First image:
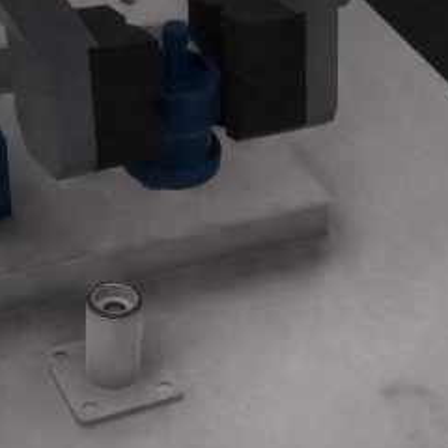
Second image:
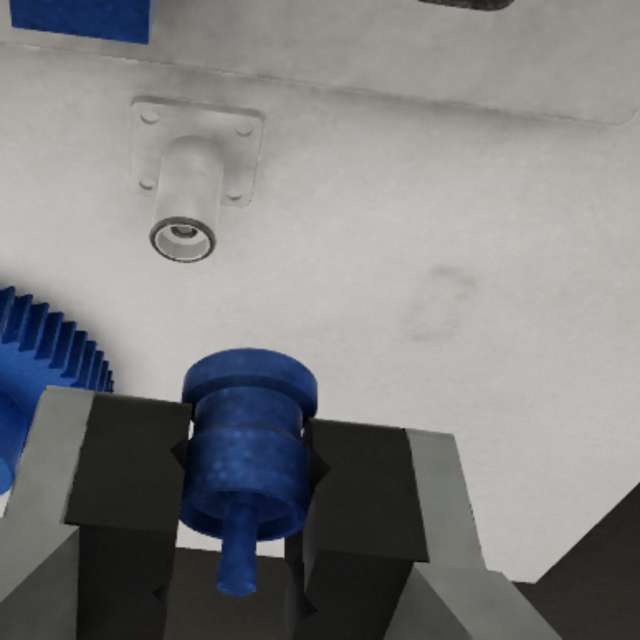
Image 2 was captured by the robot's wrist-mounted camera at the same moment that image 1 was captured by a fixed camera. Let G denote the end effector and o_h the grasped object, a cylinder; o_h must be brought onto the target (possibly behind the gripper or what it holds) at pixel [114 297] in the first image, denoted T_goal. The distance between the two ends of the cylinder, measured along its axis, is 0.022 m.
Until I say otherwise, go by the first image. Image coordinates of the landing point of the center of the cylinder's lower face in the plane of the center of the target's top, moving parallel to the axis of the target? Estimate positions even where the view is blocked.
(165,273)
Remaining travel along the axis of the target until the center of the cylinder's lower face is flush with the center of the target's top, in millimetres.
20.8 mm
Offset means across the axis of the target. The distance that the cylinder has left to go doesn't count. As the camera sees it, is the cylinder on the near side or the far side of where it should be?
the far side
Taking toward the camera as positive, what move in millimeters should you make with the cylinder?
6.3 mm
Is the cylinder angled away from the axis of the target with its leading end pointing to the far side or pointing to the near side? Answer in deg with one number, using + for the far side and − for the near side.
0
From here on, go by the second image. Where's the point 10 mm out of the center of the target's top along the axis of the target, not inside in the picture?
(173,306)
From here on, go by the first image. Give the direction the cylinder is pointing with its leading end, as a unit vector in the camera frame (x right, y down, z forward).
[-0.13, 0.73, 0.67]
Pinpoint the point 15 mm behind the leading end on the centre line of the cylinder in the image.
(175,72)
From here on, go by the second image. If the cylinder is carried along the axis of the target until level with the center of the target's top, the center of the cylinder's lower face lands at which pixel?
(259,238)
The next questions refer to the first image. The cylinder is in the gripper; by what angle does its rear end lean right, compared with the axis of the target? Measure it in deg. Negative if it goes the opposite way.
0
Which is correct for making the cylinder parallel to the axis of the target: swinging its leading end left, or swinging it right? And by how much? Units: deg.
0°
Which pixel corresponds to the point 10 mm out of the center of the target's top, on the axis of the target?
(115,246)
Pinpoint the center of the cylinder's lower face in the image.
(170,162)
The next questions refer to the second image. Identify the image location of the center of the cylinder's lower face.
(250,382)
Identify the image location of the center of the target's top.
(182,243)
